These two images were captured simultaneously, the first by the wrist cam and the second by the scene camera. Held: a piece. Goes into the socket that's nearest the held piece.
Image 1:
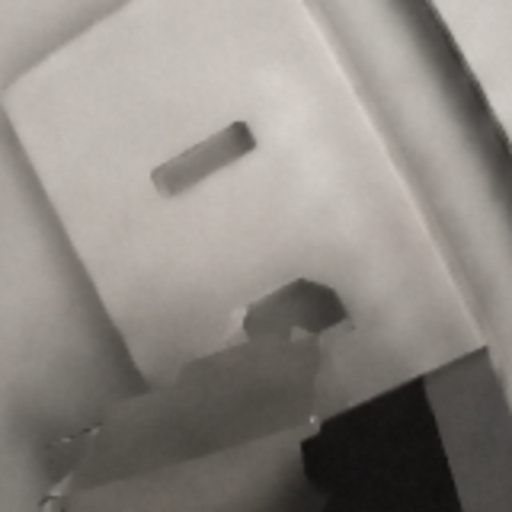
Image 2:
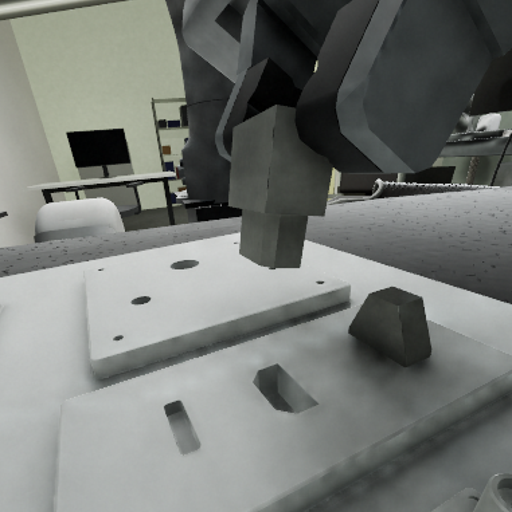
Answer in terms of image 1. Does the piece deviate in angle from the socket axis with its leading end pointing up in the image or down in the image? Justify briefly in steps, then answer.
Leading end at (252, 378)
20 mm back along its center line: (224, 483)
If it were straight, that would be at (194, 450)
The difference has a component of 31.0 px down in the image
At about 11.04 px/mm, that's 31.0 / 11.04 = 2.8 mm
Its back end leans asin(2.8 / 20) = 8° that way, so its leading end points up in the image
=> up

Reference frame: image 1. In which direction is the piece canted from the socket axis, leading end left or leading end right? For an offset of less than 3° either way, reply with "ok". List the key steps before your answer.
Leading end at (252, 378)
20 mm back along its center line: (224, 483)
If it were straight, that would be at (194, 450)
The difference has a component of 28.8 px right
At about 11.89 px/mm, that's 28.8 / 11.89 = 2.4 mm
Its back end leans asin(2.4 / 20) = 7° that way, so its leading end points left
=> left

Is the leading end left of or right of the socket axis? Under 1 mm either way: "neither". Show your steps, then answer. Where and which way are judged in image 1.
Leading end at (252, 378), socket at (282, 325)
Gap along the axis ≈ 34.0 mm
Pushed straight in, it lands at (306, 307)
Its miss has a component of 23.8 px right
Scale that way ≈ 6.78 px/mm
Offset = 23.8 / 6.78 = 3.5 mm
=> right

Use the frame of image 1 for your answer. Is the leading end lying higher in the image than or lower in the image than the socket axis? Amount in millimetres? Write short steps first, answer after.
Leading end at (252, 378), socket at (282, 325)
Gap along the axis ≈ 34.0 mm
Pushed straight in, it lands at (306, 307)
Its miss has a component of 18.9 px up in the image
Scale that way ≈ 6.69 px/mm
Offset = 18.9 / 6.69 = 2.8 mm
=> 2.8 mm higher
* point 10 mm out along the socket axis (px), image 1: (268, 342)
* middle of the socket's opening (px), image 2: (280, 387)
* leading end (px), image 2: (265, 259)
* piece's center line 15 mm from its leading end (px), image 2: (273, 186)
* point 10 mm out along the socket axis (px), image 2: (279, 356)
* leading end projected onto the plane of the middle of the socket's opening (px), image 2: (268, 379)
